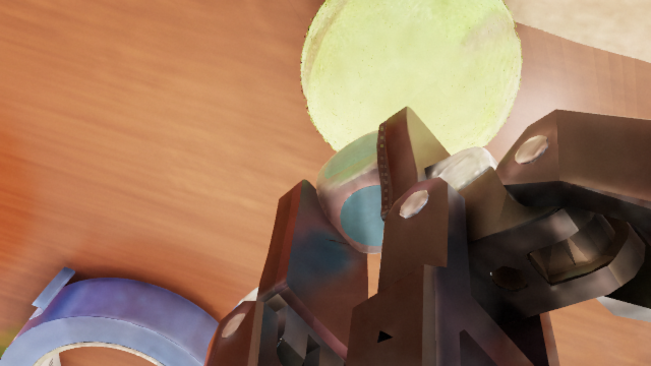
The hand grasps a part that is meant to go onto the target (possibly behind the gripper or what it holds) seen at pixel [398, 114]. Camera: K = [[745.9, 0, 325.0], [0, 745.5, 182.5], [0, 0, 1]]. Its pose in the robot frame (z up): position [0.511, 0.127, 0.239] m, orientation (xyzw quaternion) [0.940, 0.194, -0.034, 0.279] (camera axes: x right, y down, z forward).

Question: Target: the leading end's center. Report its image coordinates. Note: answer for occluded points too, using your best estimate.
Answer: (380, 168)
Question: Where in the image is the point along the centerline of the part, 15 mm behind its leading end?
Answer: (378, 199)
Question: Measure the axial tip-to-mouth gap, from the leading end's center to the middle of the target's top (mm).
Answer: 31.6 mm
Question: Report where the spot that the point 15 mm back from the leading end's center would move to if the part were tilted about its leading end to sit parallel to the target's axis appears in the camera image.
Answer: (372, 204)
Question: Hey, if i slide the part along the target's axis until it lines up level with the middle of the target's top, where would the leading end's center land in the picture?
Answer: (394, 107)
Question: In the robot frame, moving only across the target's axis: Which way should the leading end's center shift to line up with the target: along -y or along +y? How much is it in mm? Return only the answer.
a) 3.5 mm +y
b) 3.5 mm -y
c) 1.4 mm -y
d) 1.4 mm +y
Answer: c
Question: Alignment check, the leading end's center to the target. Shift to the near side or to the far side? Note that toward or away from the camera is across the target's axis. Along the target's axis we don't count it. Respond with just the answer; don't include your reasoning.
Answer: far side
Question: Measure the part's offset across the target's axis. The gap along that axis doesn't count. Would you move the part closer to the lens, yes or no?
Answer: No
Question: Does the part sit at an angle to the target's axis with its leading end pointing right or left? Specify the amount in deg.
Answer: left, 4°
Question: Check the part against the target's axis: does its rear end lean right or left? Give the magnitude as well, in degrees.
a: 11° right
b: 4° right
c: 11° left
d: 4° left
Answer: b
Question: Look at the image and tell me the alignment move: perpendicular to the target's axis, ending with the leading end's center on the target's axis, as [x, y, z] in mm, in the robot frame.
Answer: [1.8, -1.4, 0.0]
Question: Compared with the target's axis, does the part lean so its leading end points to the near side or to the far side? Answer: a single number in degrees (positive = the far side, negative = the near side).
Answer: +5
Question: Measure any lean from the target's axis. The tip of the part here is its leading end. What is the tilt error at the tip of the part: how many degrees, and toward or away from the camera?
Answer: 5° away from the camera
